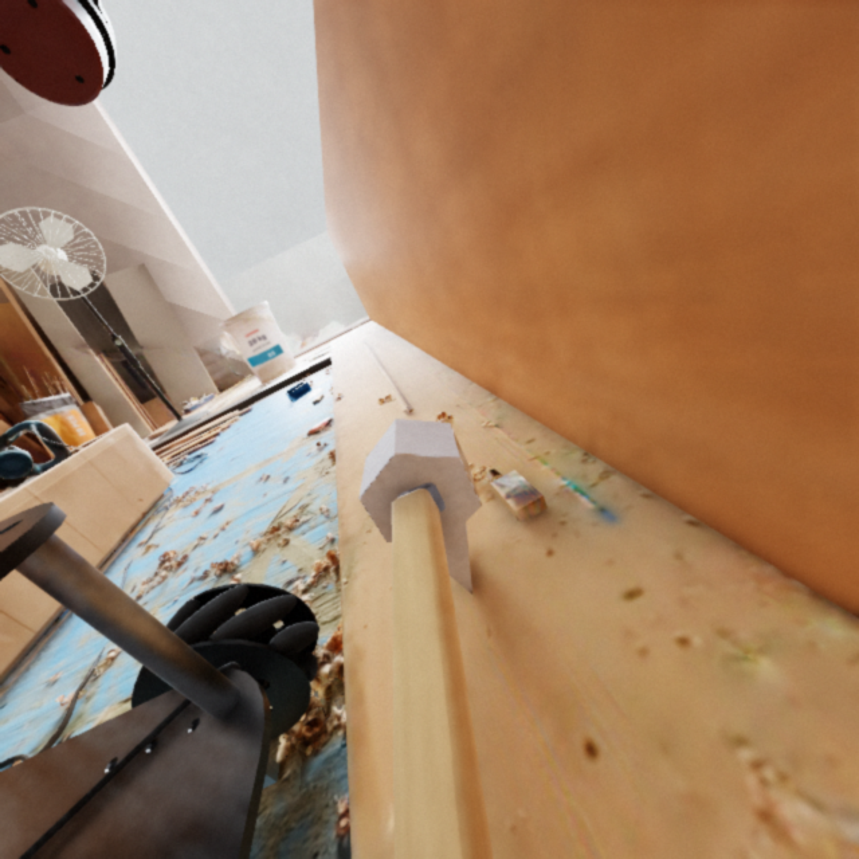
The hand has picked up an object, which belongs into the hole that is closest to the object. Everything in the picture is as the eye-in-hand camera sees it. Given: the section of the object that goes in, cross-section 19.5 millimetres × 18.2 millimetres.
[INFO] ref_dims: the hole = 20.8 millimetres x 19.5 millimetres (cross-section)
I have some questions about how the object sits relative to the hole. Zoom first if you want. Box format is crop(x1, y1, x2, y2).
crop(330, 460, 540, 670)
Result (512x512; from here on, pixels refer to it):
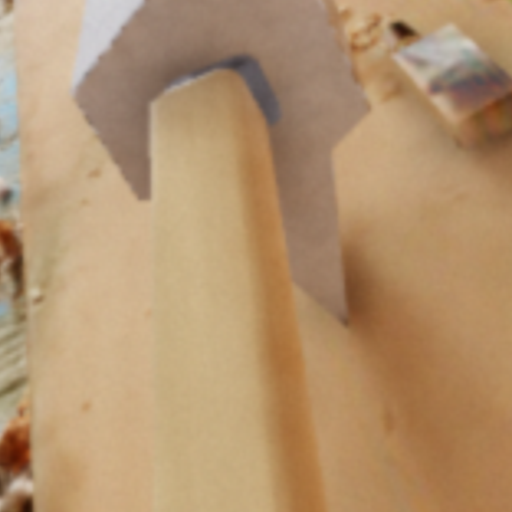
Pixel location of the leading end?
[208, 106]
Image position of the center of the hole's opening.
[223, 103]
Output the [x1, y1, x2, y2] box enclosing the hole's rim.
[157, 48, 287, 154]
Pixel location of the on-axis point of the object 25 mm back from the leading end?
[216, 198]
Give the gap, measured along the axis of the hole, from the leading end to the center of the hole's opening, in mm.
4 mm
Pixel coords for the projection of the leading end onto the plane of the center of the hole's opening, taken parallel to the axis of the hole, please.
[207, 94]
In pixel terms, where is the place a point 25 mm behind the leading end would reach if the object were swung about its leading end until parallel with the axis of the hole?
[213, 193]
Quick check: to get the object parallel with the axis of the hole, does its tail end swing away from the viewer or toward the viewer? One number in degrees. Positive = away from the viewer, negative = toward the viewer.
-2.9
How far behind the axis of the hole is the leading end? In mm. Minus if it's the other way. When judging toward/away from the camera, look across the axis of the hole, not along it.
-2
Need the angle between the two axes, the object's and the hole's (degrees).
3.1 deg
